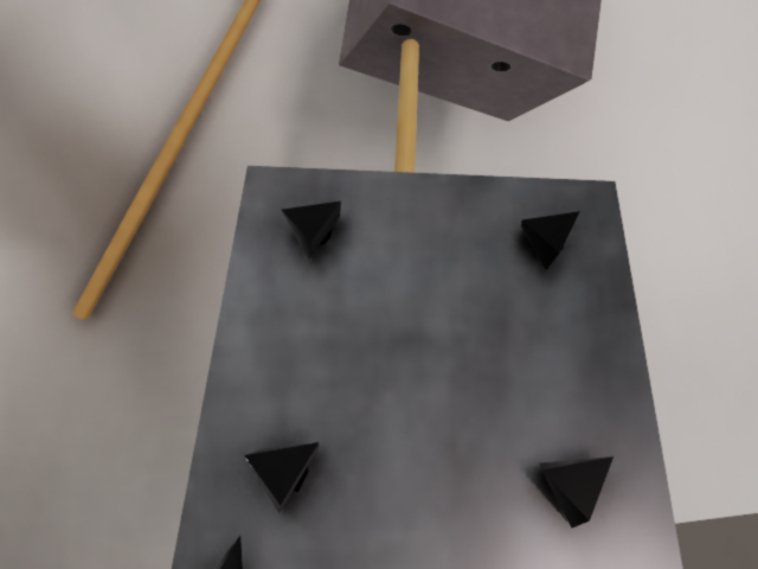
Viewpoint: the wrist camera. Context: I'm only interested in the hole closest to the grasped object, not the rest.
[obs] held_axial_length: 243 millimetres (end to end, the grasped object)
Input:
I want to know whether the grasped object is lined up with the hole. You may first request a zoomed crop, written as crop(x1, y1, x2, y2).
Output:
crop(360, 0, 490, 130)
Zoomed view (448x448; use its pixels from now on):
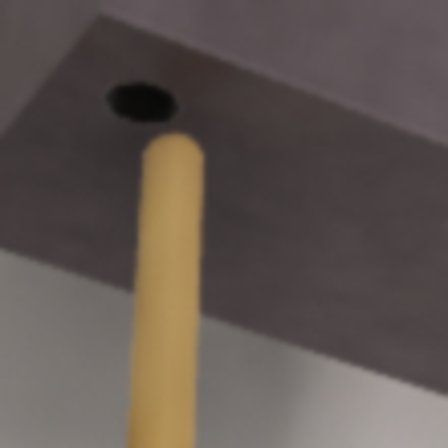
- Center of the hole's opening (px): (142, 103)
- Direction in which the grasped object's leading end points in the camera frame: [0.05, -0.98, 0.20]
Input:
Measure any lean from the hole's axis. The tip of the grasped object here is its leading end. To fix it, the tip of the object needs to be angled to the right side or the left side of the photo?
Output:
It needs to be angled to the right side.
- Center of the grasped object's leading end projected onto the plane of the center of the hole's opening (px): (179, 108)
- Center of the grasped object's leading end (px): (173, 143)
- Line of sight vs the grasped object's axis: 56°
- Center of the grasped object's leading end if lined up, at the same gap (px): (136, 138)
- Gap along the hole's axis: 3.0 mm
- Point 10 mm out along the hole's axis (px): (123, 220)
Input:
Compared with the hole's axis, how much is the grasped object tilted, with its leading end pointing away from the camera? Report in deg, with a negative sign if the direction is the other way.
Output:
6
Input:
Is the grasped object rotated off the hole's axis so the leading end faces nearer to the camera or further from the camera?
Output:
Further
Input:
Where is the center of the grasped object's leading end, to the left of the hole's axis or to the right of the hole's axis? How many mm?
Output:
3.0 mm right
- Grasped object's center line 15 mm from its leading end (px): (166, 313)
